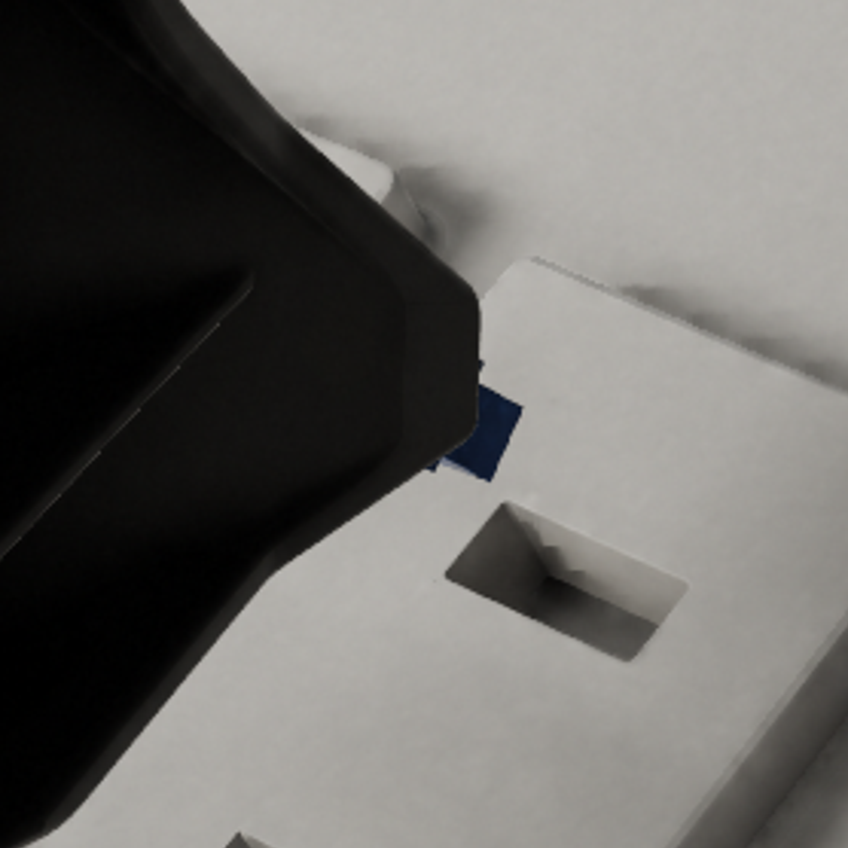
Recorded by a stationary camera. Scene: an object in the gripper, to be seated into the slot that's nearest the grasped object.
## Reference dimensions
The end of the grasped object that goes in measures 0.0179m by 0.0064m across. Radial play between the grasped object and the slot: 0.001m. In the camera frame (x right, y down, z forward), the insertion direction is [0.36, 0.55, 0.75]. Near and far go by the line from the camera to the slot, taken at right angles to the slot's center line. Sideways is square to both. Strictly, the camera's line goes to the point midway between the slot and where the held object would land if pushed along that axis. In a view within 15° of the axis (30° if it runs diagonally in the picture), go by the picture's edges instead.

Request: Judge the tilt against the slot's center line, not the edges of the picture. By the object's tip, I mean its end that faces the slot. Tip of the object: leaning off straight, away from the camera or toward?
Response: Away
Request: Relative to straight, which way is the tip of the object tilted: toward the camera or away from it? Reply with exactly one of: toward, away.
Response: away
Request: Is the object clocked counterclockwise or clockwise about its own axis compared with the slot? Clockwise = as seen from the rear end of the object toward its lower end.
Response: counterclockwise
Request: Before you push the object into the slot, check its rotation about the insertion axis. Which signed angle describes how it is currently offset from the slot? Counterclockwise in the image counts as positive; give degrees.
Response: +3°
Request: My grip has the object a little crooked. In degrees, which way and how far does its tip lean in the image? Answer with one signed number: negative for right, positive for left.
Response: -19°
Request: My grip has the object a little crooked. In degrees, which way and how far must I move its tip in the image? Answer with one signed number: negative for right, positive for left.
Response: 19°
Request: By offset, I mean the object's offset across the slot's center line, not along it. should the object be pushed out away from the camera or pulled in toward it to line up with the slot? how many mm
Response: pushed out away from the camera, 4.4 mm
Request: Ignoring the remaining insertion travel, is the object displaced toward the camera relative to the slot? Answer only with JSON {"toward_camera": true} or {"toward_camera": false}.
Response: {"toward_camera": true}
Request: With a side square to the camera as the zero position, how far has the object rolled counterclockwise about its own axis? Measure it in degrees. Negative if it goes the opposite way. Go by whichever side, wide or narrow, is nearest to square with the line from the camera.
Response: 6
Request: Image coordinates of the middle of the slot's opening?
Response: [565, 579]
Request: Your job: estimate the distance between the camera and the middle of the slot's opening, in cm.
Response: 59.6 cm
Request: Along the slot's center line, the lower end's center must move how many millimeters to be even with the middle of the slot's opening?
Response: 30.2 mm
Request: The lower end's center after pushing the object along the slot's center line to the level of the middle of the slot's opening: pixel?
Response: [551, 635]
